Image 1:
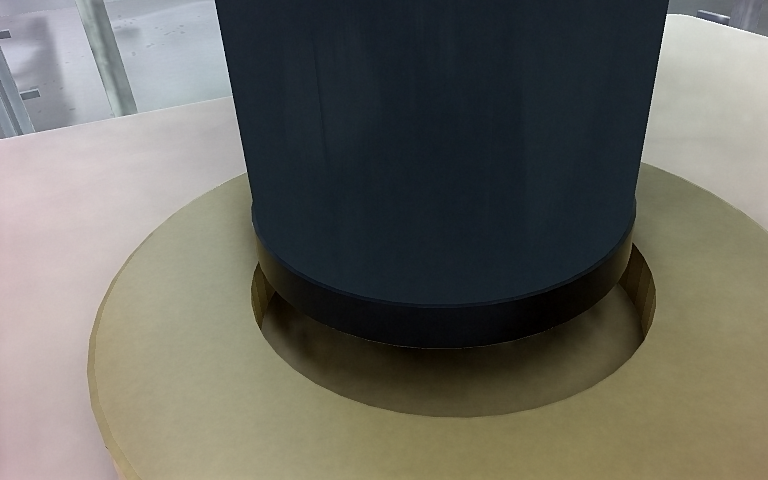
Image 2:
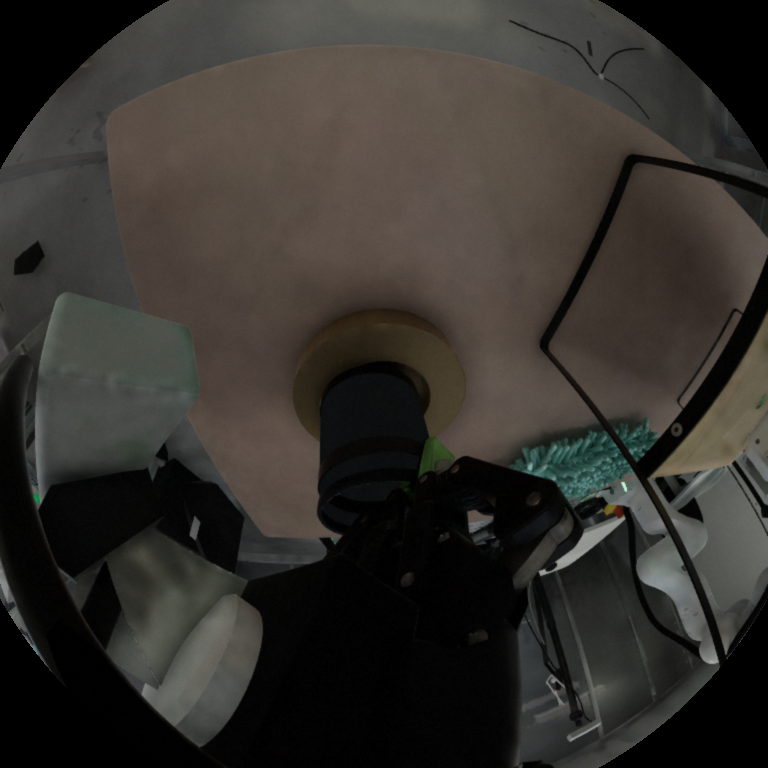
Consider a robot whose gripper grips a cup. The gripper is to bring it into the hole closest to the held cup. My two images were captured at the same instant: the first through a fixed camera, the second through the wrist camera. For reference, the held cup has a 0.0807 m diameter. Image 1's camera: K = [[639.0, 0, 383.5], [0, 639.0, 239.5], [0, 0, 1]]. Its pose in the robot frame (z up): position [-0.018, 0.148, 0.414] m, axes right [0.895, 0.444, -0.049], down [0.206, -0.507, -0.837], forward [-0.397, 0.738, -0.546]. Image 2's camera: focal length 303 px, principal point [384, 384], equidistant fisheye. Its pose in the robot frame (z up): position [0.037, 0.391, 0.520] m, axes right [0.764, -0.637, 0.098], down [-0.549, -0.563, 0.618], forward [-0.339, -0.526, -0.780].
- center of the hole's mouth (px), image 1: [447, 265]
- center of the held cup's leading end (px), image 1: [439, 224]
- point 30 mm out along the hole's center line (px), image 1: [448, 136]
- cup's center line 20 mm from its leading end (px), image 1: [438, 143]
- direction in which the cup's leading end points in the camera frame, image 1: [0.06, 0.82, 0.57]
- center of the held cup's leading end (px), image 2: [369, 404]
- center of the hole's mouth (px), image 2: [381, 403]
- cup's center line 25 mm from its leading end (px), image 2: [372, 427]
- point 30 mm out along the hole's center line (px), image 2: [384, 429]
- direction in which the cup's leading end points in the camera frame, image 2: [-0.12, -0.63, 0.77]
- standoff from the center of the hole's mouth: 4.2 mm
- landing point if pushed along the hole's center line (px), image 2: [369, 401]
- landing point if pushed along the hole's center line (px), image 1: [439, 240]
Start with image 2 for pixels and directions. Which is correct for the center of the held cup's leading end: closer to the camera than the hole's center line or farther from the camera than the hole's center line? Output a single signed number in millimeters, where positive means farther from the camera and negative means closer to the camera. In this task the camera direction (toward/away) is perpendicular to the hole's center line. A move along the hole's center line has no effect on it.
-3.7
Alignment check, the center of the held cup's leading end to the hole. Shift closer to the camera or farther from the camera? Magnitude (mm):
3.7 mm farther
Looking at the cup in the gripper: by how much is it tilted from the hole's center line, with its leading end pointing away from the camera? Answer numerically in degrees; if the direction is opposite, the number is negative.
-1
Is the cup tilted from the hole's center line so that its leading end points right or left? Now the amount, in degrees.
1° left
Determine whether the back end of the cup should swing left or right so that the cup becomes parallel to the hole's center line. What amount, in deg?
1° left
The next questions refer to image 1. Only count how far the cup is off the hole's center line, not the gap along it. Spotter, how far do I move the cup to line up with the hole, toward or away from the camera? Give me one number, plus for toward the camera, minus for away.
+9.8 mm
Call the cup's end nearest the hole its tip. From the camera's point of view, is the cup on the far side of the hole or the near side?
The far side
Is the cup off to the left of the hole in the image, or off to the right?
It's off to the left.
